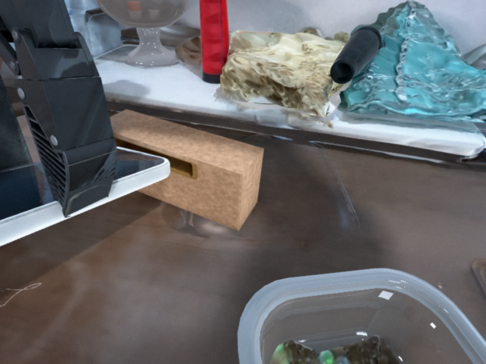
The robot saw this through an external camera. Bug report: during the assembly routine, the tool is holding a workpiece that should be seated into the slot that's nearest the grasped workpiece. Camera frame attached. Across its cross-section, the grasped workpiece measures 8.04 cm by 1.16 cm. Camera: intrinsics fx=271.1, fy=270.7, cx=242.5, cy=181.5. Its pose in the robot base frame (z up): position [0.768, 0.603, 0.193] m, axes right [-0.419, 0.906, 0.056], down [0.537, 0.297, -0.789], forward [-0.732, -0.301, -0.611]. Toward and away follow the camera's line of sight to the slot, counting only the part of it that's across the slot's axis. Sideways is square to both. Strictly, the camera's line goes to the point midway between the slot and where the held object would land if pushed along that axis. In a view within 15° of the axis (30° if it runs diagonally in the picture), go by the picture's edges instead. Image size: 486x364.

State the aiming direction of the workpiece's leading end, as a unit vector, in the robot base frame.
[-0.97, 0.14, -0.20]
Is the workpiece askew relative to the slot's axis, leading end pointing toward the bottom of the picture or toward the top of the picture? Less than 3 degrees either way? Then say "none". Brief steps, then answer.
Leading end at (142, 157)
50 mm back along its center line: (83, 175)
If it were straight, that would be at (93, 191)
The difference has a component of 18.7 px toward the top of the picture
At about 1.52 px/mm, that's 18.7 / 1.52 = 12.3 mm
Its tail end leans asin(12.3 / 50) = 14° that way, so its leading end points toward the bottom of the picture
=> down
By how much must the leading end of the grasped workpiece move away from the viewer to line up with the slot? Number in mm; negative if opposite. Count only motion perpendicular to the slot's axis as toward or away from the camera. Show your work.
Leading end at (142, 157), slot at (150, 156)
Gap along the axis ≈ 6.1 mm
Pushed straight in, it lands at (147, 154)
Its miss has a component of 1.1 px away from the viewer
Scale that way ≈ 0.72 px/mm
Offset = 1.1 / 0.72 = 1.5 mm
=> -1.5
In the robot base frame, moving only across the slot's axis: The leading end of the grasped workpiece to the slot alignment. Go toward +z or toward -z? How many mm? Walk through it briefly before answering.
Move toward the bottom of the picture ≈ 3.0 mm, along [0.00, 0.65, -0.76]
Move away from the viewer ≈ -1.5 mm, along [0.00, -0.76, -0.65]
z: 3.0 × -0.76 + -1.5 × -0.65 = -1.3 mm
=> -z, 1.3 mm
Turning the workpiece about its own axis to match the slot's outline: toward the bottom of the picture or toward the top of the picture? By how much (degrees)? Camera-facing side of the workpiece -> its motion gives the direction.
down, 9 degrees
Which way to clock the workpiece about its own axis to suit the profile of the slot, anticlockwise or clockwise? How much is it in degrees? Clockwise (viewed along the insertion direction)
clockwise, 9 degrees
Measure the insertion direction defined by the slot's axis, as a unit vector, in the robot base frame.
[-1.00, 0.00, 0.00]
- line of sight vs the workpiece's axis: 54 degrees
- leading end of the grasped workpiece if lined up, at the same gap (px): (146, 160)
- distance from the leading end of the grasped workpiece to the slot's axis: 3.4 mm
